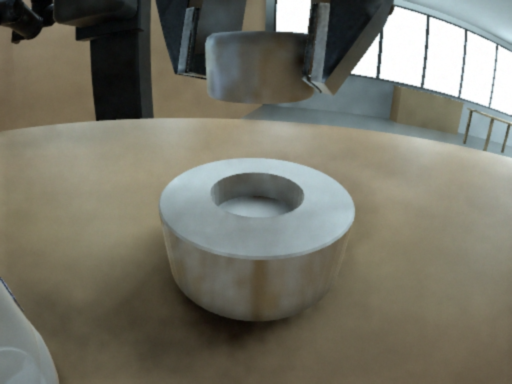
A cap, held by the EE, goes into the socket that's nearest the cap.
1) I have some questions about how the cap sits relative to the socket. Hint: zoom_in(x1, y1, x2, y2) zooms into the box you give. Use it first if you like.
zoom_in(140, 0, 410, 270)
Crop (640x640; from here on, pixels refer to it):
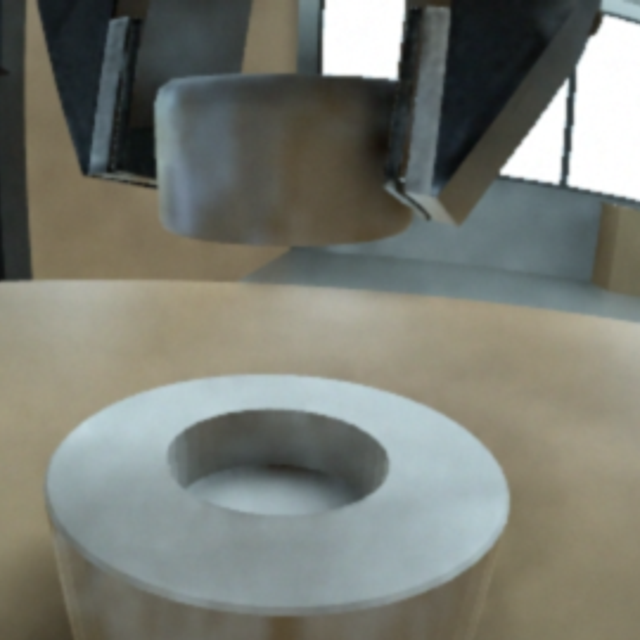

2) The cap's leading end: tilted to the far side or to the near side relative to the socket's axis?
far side

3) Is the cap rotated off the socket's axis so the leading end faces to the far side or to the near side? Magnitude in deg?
far side, 6°

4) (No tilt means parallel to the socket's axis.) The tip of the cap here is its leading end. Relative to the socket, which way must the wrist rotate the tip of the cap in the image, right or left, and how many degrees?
Left, 2 degrees

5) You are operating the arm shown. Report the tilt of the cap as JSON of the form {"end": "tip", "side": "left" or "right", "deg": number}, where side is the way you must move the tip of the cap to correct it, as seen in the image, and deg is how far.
{"end": "tip", "side": "left", "deg": 2}

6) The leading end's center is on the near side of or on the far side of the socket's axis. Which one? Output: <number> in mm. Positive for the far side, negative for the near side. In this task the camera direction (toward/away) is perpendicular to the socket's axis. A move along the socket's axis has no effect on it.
-1

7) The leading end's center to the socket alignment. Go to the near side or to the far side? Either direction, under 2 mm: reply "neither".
neither

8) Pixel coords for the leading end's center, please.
(286,216)

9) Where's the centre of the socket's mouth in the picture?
(277,453)

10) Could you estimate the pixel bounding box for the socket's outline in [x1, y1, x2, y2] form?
[165, 409, 389, 515]

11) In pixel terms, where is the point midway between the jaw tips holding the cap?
(286,185)

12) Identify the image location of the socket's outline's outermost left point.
(166,449)

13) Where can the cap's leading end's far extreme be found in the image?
(286,195)

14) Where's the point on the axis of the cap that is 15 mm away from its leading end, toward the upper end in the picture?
(286,101)

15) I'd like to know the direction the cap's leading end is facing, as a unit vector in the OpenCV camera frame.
[0.00, 0.83, 0.56]

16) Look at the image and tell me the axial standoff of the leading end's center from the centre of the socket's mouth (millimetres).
35 mm

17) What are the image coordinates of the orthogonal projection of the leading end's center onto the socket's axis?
(286,215)

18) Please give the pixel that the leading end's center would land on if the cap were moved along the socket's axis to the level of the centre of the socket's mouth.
(277,456)

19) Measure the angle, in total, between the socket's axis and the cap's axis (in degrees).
7°
